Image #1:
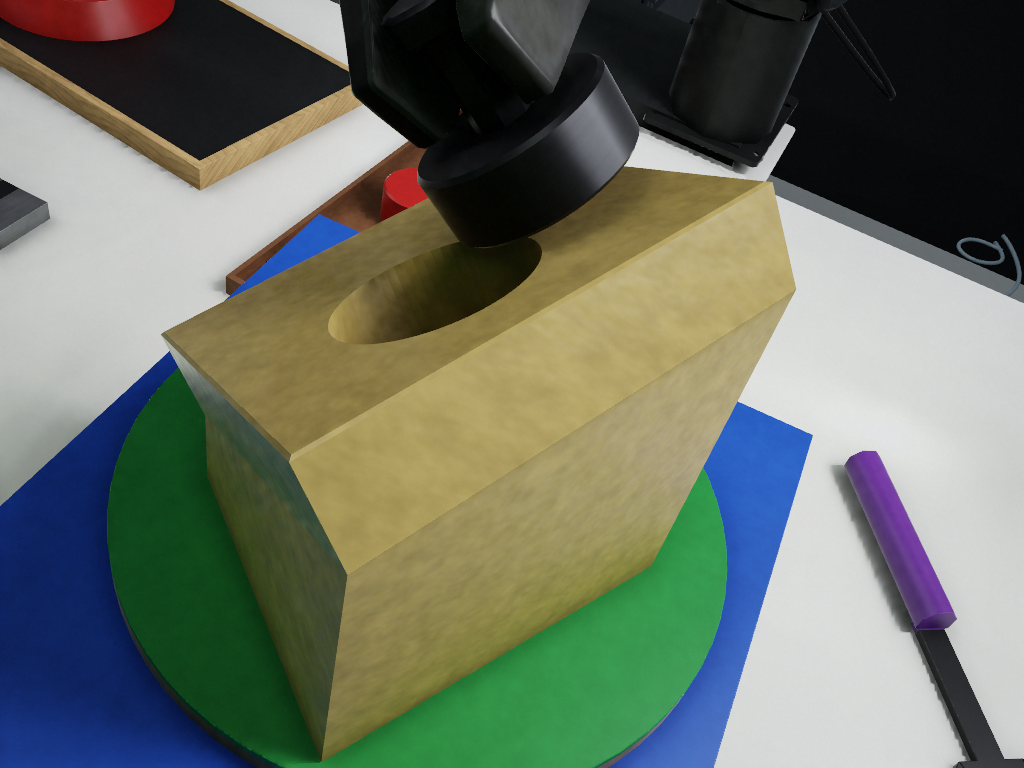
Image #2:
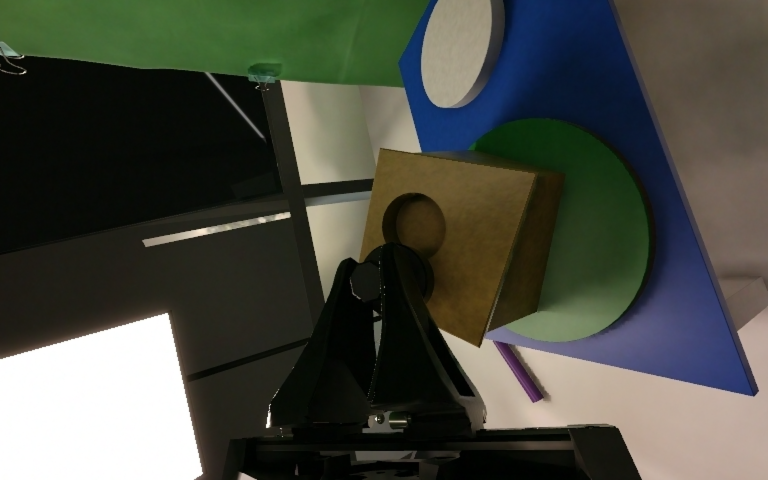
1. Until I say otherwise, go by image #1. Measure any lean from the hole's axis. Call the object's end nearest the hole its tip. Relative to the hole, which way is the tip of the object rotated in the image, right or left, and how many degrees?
Right, 13.3 degrees

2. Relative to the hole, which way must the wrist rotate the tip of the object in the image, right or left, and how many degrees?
Left, 13.3 degrees

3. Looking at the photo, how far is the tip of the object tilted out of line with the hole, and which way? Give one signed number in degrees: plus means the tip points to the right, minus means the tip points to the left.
13.3°

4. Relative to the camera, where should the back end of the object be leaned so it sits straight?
Away from the camera

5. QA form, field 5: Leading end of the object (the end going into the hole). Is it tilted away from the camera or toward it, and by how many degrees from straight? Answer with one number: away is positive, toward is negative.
4.3°

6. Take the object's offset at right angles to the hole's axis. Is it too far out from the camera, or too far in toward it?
Too far out from the camera, 16.3 mm.

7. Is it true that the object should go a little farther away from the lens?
No

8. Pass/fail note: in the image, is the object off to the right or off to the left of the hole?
Off to the right

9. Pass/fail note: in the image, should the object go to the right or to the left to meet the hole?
To the left
